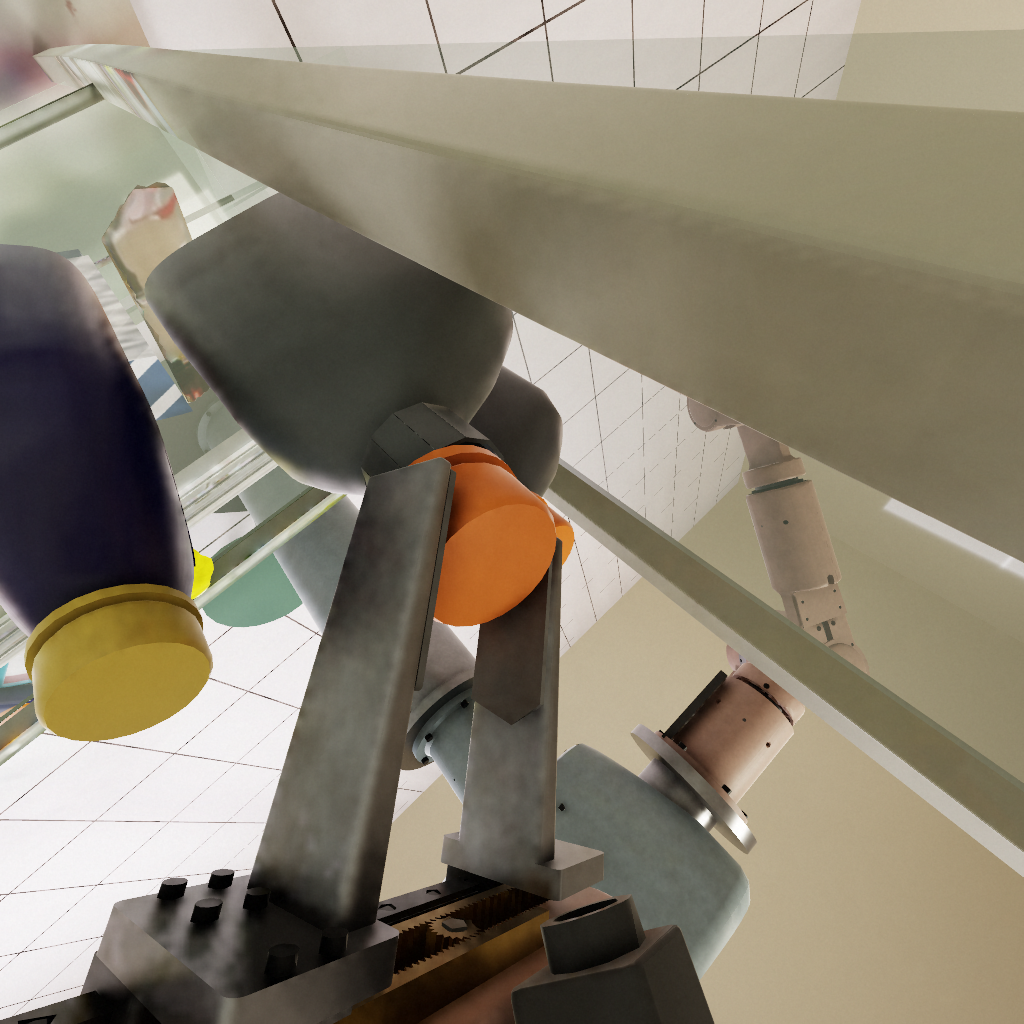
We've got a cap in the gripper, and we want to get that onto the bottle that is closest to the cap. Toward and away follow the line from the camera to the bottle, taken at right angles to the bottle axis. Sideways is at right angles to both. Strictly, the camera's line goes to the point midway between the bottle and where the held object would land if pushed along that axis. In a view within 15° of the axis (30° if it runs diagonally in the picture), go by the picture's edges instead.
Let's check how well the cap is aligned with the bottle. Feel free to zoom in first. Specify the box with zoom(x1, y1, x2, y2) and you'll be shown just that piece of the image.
zoom(260, 360, 560, 660)
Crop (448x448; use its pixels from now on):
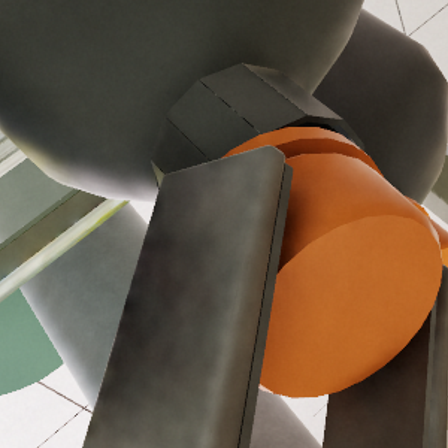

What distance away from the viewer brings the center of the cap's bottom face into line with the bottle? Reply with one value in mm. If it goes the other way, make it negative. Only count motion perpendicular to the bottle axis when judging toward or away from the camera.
3

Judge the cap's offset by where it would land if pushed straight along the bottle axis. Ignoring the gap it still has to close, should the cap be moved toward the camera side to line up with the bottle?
No

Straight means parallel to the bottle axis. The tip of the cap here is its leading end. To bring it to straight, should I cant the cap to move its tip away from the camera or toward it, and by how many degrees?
Tip toward the camera, 7.9°

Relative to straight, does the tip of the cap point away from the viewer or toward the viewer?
away

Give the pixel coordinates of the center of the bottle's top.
[293, 200]

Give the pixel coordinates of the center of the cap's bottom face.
[281, 228]

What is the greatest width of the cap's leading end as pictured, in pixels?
227 px

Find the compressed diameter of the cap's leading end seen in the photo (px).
166 px

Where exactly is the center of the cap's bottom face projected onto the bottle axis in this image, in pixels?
[307, 213]

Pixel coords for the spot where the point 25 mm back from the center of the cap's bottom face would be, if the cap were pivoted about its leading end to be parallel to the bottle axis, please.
[356, 302]

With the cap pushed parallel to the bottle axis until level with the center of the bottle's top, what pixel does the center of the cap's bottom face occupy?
[267, 215]
